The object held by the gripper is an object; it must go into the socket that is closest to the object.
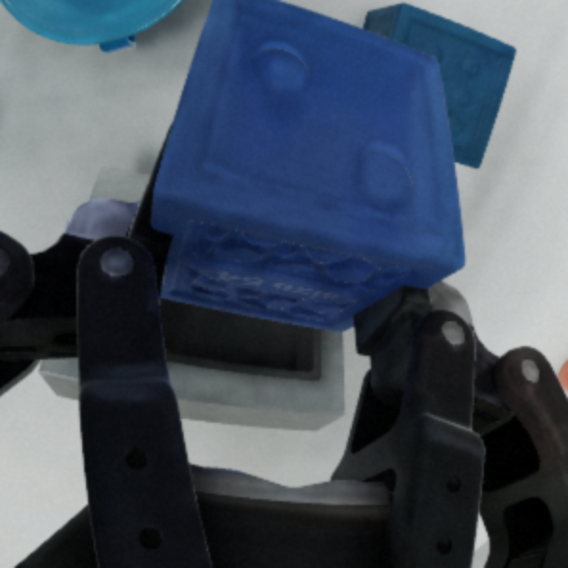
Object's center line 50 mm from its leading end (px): (328, 113)
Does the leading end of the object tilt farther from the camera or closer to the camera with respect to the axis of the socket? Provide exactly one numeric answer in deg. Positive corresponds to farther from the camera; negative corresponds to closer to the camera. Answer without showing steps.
8
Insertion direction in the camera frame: [-0.25, 0.58, 0.77]
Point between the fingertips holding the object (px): (282, 175)
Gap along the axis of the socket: 40.4 mm
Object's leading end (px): (259, 224)
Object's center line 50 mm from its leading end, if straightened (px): (312, 81)
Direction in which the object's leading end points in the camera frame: [-0.31, 0.43, 0.85]
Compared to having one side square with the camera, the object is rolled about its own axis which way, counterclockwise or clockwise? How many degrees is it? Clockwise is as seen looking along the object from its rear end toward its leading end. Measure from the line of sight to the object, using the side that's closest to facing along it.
Counterclockwise, 22°
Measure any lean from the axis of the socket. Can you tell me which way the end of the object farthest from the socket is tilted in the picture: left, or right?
Right
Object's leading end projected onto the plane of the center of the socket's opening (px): (235, 289)
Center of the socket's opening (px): (238, 289)
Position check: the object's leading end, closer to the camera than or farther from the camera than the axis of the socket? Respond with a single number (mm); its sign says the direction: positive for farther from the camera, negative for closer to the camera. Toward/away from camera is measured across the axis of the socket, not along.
-0.7
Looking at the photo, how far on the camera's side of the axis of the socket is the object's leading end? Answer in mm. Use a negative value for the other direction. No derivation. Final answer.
0.7
